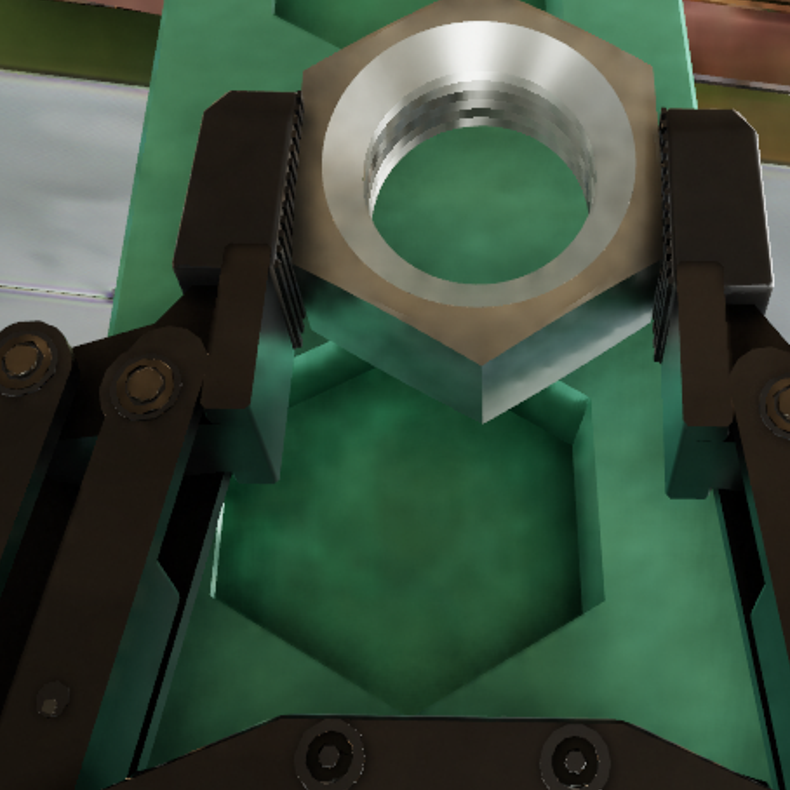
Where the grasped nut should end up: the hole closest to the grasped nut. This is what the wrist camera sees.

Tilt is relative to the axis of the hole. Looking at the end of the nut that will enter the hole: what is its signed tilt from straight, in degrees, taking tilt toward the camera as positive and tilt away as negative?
-11.9°
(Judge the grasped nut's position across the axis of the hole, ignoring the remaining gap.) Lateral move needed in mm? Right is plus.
-0.9 mm
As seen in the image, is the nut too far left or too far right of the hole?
Too far right
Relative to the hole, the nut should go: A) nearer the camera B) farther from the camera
A
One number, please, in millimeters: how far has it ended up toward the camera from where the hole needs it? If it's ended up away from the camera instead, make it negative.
-19.4 mm
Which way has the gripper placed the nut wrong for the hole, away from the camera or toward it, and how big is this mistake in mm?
Away from the camera, 19.4 mm.
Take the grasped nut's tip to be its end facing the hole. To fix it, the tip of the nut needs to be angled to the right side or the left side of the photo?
It needs to be angled to the left side.
